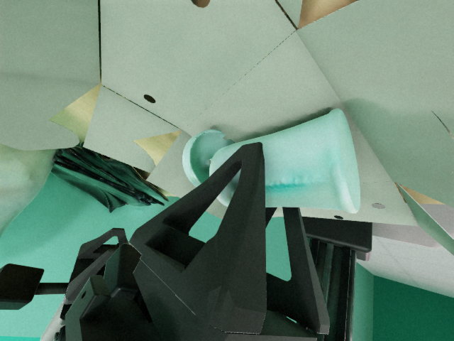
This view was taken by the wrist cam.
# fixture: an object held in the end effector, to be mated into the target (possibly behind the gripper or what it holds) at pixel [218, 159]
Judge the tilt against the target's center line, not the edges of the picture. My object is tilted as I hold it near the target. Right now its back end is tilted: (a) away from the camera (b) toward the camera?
a
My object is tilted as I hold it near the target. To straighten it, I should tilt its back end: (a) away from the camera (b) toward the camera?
b
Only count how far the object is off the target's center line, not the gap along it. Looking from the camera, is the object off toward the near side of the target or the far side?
Far side
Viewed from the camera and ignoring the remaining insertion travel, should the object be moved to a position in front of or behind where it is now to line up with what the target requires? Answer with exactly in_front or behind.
in_front
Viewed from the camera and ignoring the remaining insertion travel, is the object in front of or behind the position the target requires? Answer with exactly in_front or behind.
behind
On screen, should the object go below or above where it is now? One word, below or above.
above
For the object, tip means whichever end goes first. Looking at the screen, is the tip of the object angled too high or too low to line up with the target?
Too high
